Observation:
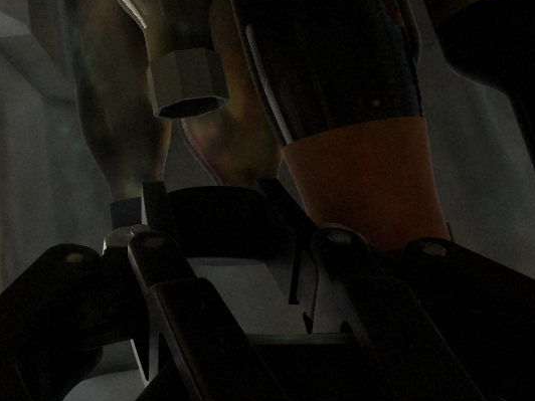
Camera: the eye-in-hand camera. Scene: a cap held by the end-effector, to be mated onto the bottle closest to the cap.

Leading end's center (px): [213, 196]
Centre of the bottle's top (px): [190, 108]
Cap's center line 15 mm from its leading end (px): [215, 245]
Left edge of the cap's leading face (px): [163, 197]
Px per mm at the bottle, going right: 3.0
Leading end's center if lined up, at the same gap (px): [208, 198]
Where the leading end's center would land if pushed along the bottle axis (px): [194, 105]
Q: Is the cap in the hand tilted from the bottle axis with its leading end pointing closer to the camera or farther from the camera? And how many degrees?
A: 7 degrees farther
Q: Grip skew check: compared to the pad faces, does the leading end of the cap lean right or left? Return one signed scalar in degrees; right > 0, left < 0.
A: +2
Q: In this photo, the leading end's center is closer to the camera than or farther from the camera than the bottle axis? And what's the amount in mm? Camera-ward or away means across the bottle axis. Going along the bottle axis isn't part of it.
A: 4 mm closer
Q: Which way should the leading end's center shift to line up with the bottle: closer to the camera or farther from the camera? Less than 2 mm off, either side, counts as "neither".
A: Farther
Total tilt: 11 degrees
